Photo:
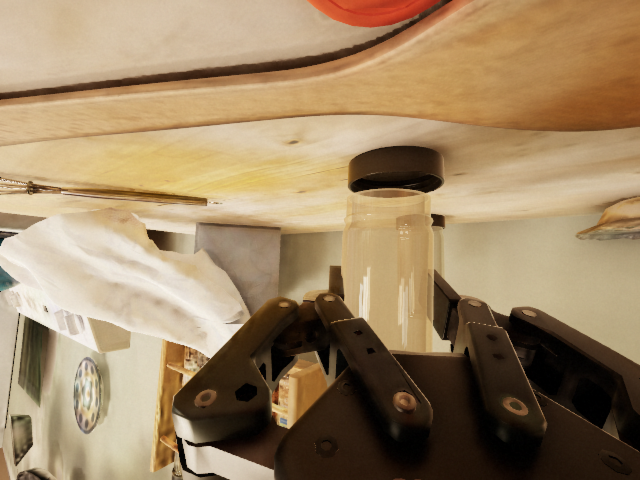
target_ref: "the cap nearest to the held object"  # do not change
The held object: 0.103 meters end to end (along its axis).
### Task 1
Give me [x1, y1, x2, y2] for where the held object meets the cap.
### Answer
[240, 150, 470, 380]
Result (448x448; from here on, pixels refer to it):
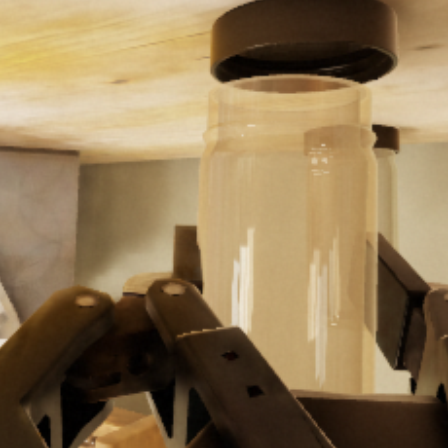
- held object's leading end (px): [287, 96]
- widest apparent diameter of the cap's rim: 178 px
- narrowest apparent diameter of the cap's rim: 49 px
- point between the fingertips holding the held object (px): [271, 255]
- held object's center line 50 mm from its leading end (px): [282, 275]
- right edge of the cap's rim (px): [393, 66]
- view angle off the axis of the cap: 74 degrees
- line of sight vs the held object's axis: 76 degrees
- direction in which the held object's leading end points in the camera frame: [0.05, -0.99, 0.09]
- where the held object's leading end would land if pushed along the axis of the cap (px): [287, 76]
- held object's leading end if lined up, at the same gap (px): [300, 92]

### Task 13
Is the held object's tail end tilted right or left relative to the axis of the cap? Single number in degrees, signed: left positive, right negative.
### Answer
1

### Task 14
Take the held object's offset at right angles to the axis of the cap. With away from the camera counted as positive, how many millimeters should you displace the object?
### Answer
-4.4 mm

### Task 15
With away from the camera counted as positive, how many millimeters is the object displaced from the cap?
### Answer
4.4 mm
